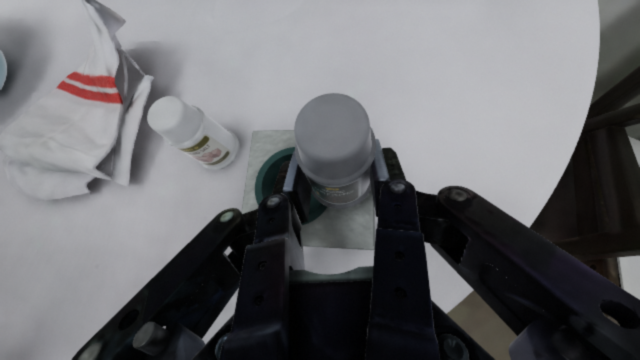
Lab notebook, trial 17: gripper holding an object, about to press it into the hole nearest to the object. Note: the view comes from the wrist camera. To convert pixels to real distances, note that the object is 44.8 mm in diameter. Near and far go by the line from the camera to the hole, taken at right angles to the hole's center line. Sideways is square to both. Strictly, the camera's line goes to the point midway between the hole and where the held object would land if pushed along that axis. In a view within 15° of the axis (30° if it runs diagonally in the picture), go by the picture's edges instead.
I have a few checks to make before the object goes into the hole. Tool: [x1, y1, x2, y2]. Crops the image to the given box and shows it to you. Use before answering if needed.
[240, 80, 510, 350]
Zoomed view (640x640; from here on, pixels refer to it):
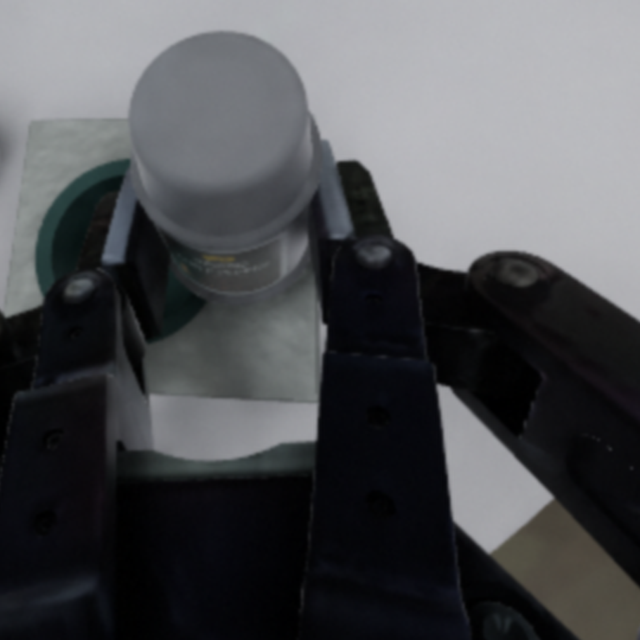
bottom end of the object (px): (237, 228)
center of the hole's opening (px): (127, 248)
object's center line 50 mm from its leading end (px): (224, 153)
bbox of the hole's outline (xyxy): [51, 174, 205, 329]
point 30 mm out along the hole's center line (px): (97, 219)
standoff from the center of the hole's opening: 5.8 mm
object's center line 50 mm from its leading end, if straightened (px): (226, 157)
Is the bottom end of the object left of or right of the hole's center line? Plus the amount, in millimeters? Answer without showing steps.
right, 31.2 mm
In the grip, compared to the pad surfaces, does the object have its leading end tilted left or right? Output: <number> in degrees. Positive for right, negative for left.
-3
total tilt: 1°
